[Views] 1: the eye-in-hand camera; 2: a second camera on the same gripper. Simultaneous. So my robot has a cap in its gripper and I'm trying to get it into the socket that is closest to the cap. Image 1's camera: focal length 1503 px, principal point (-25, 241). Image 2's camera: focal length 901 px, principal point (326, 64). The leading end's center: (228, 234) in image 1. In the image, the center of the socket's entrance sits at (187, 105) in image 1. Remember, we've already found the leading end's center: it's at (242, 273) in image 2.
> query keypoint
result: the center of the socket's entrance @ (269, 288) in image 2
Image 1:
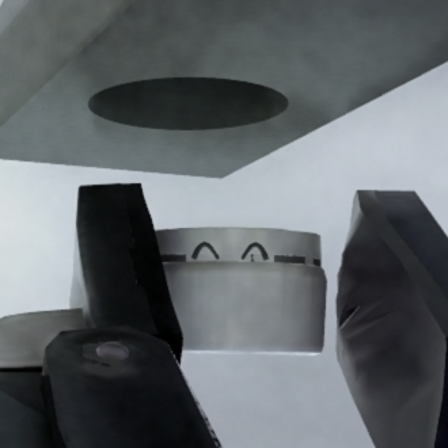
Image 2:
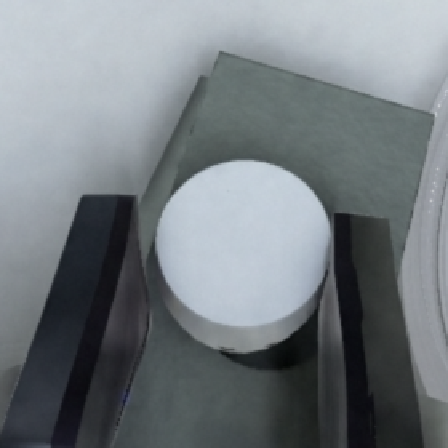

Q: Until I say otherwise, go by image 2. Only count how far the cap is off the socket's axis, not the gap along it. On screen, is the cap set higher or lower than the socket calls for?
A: lower
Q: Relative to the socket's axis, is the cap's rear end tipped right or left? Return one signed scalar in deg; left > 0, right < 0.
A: 1
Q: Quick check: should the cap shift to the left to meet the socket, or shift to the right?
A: It should shift to the right.
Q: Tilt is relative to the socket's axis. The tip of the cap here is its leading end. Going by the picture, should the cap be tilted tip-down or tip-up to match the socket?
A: tip-up
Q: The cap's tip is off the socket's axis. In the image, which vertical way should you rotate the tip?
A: Up
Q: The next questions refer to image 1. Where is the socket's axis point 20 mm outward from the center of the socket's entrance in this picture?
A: (185, 274)
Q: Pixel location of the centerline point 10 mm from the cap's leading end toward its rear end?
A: (227, 322)
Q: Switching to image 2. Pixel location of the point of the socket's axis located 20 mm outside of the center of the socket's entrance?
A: (279, 258)
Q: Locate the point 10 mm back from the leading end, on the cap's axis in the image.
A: (244, 248)
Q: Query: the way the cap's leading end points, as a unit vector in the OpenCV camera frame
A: [-0.11, 0.51, 0.85]
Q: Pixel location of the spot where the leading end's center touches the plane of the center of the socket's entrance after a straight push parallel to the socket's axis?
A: (238, 295)
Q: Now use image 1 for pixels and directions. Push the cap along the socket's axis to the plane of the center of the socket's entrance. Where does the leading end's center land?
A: (228, 103)
